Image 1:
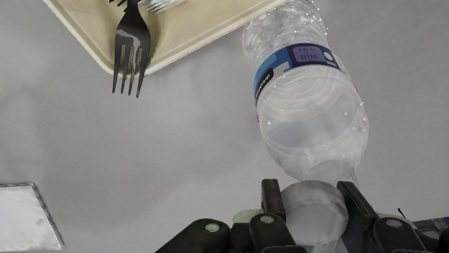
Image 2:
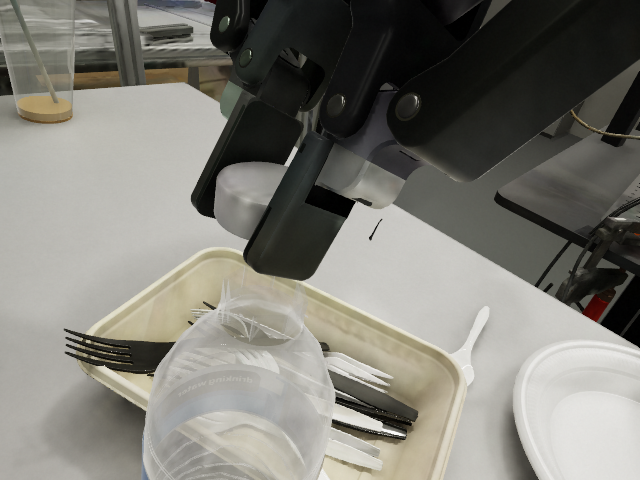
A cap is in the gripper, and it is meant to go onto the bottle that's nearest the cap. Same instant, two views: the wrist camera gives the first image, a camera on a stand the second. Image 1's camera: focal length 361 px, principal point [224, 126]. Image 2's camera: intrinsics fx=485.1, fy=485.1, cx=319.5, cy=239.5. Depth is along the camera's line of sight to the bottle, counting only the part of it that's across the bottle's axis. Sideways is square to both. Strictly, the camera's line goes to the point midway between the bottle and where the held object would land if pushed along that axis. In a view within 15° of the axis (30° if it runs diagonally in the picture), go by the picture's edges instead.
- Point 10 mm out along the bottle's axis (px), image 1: [340, 208]
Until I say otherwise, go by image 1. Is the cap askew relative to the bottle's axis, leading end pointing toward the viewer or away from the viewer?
Away
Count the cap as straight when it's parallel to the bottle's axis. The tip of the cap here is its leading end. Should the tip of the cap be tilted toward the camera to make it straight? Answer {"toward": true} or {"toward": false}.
{"toward": true}
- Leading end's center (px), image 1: [308, 202]
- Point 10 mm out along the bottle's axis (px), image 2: [271, 261]
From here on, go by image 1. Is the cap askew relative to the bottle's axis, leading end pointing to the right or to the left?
Right
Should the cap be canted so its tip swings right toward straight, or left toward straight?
Left
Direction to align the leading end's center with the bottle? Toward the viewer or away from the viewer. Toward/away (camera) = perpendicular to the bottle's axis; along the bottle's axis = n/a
Away
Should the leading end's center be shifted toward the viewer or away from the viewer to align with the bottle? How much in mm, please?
Away, 11.9 mm
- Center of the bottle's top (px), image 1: [334, 191]
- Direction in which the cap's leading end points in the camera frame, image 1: [0.04, -0.61, 0.79]
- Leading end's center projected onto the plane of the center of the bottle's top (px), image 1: [303, 181]
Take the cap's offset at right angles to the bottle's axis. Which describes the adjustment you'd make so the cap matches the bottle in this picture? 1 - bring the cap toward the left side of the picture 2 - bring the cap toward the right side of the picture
2
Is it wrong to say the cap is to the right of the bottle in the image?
Yes
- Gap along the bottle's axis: 12.3 mm
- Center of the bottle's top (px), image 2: [266, 290]
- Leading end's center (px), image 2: [265, 218]
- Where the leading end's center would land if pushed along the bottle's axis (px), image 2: [259, 252]
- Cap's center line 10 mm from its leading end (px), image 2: [269, 187]
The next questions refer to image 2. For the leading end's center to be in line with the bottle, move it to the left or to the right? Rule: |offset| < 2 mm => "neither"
Right
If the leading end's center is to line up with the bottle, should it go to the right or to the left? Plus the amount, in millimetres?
Right, 3.9 mm
